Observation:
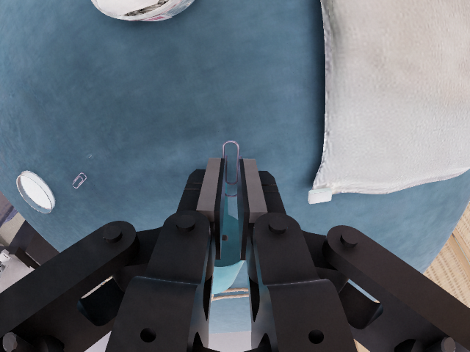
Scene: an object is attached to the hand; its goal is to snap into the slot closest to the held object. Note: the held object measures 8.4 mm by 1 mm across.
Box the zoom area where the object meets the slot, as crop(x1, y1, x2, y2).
crop(160, 90, 320, 250)
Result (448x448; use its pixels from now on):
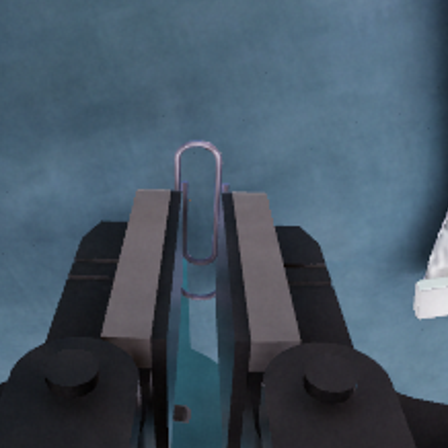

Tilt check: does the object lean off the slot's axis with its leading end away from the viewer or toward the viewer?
toward

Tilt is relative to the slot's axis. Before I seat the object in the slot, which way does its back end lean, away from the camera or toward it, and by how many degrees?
Away from the camera, by 5 degrees.

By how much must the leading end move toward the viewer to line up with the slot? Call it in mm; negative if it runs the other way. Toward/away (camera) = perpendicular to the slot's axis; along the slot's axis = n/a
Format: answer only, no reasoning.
+5.8

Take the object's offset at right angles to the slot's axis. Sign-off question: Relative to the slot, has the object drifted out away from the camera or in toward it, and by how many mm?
Out away from the camera, 5.8 mm

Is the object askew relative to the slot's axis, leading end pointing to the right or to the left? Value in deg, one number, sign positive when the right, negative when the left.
+12

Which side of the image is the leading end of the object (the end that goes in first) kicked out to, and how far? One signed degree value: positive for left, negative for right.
-12°

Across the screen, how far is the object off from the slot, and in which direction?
1.6 mm to the right

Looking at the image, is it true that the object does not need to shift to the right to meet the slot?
Yes

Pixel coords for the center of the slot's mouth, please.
(158, 410)

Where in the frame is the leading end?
(198, 300)

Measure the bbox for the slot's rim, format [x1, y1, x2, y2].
[129, 399, 187, 422]

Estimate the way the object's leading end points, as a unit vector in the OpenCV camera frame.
[-0.03, 0.86, 0.50]

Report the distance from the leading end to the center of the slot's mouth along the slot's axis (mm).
25.0 mm

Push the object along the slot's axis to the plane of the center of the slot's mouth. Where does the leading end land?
(173, 390)

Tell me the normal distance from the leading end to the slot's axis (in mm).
6.0 mm
